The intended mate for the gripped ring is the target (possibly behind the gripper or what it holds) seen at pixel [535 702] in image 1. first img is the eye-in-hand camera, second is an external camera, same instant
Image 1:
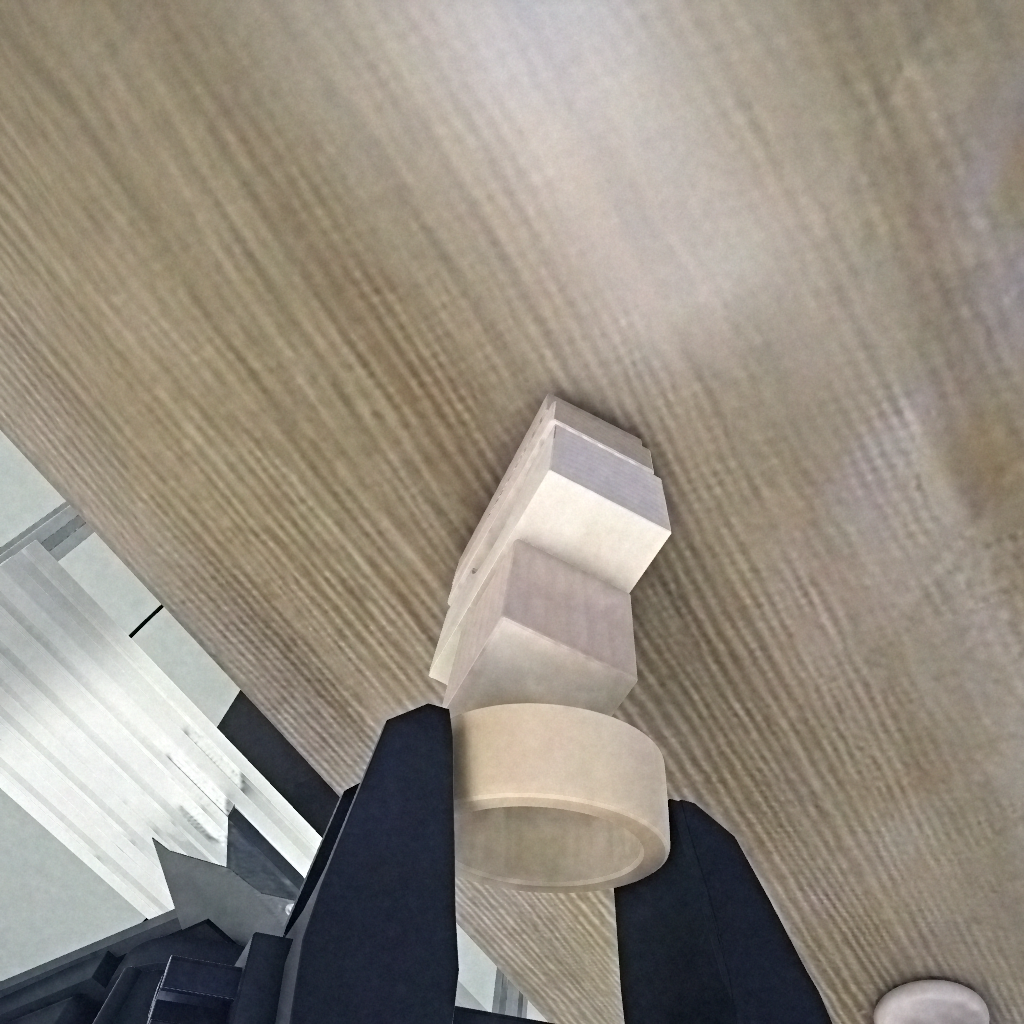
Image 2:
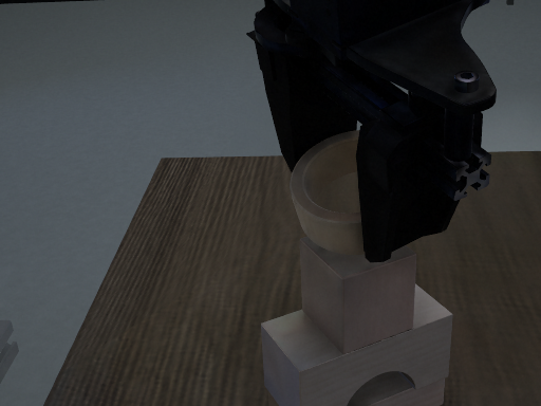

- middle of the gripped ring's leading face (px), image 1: (541, 764)
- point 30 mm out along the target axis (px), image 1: (523, 828)
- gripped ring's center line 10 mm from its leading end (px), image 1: (539, 821)
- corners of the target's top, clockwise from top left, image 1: (501, 614), (641, 681), (566, 781), (435, 722)
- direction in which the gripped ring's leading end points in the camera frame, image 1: [0.07, -0.72, 0.69]
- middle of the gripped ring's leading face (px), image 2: (362, 205)
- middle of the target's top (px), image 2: (356, 245)
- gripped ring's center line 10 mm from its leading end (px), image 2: (357, 183)
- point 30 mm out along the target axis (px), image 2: (357, 163)
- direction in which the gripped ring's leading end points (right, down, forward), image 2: [0.24, 0.68, 0.69]
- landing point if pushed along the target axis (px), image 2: (361, 247)
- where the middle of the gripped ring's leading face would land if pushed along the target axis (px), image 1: (546, 704)
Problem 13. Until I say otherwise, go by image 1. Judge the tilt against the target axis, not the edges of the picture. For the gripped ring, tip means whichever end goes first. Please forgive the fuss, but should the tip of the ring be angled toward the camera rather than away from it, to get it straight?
No
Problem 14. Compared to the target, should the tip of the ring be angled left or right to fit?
Right.
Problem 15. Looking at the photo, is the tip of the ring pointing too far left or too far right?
It's pointing too far left.
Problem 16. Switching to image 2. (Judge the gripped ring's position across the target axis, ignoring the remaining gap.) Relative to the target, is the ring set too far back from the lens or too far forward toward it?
Too far forward toward the lens, 1.2 mm.
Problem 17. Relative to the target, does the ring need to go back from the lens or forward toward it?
Back from the lens, 1.2 mm.
